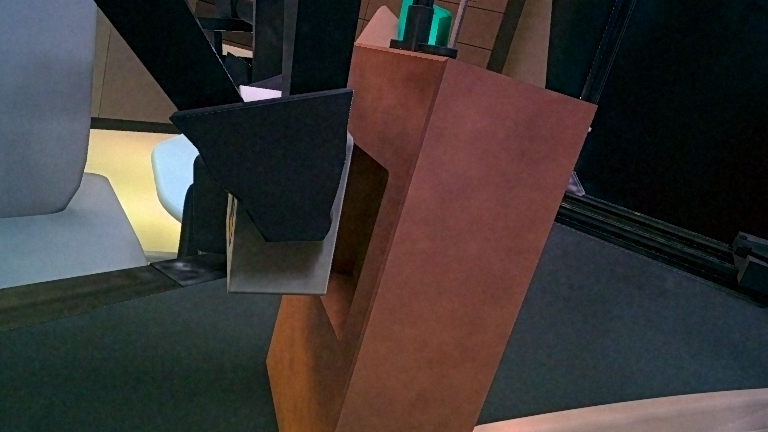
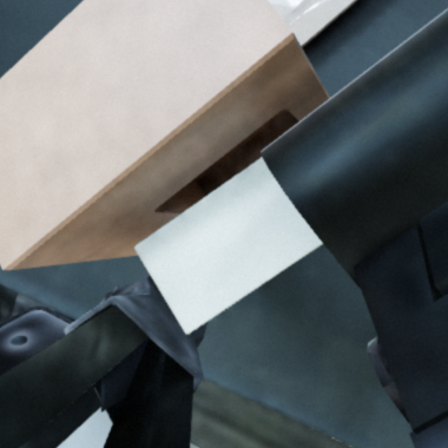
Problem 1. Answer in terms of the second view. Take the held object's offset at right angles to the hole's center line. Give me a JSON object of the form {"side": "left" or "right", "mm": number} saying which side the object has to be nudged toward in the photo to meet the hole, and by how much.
{"side": "right", "mm": 8.4}

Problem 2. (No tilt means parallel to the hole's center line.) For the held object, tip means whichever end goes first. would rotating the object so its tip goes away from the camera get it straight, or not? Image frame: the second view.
yes

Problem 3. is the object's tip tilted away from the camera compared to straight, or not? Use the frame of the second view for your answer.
no

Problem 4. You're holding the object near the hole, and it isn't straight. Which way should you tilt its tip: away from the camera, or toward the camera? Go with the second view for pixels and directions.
away

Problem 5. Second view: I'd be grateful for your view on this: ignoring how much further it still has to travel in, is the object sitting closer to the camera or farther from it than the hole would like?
closer

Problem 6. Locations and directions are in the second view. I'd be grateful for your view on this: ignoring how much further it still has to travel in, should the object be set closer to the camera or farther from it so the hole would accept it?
farther
